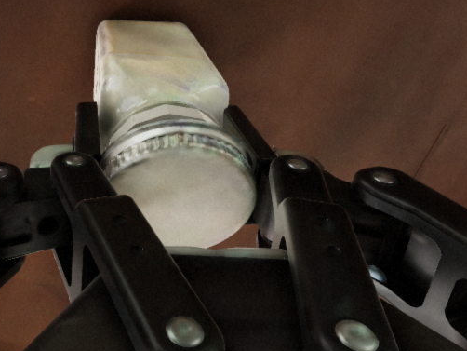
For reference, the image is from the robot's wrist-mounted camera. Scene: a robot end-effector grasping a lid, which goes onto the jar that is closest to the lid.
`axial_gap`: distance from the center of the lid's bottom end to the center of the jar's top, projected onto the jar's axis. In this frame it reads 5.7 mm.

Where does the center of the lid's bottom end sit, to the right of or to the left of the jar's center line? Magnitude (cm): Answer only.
0.02 cm left
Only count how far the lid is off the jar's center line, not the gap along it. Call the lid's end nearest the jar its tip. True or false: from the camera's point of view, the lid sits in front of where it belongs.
True
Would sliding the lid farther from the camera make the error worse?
No
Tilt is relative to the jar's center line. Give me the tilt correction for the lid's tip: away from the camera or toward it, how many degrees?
Away from the camera, 12°
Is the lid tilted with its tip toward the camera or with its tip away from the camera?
It's tilted 12° with its tip toward the camera.
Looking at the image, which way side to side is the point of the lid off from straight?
Right
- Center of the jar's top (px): [170, 173]
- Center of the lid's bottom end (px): [171, 178]
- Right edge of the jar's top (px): [235, 156]
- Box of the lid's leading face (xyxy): [93, 117, 251, 230]
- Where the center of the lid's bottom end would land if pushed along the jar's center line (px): [168, 168]
